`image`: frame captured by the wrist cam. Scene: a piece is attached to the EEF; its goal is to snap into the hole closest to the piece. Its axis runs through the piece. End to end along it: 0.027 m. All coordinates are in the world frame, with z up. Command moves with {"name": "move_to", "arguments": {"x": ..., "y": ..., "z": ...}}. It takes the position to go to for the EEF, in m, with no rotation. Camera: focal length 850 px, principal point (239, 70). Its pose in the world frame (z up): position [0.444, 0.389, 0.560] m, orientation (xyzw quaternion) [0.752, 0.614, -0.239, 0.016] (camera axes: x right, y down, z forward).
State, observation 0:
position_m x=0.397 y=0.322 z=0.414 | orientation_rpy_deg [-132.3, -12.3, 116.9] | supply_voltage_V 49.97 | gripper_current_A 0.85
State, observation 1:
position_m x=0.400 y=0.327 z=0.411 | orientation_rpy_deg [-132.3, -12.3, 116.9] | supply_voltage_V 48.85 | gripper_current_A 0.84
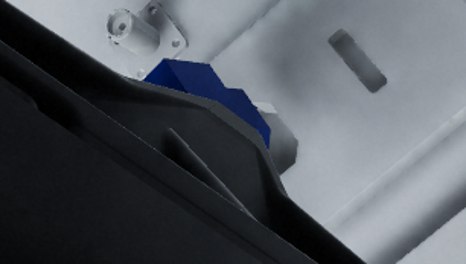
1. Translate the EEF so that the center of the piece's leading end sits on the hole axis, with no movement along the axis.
{"name": "move_to", "arguments": {"x": 0.400, "y": 0.327, "z": 0.411}}

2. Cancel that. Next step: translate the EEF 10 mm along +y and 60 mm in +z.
{"name": "move_to", "arguments": {"x": 0.400, "y": 0.337, "z": 0.471}}

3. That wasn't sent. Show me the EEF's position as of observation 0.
x=0.397 y=0.322 z=0.414
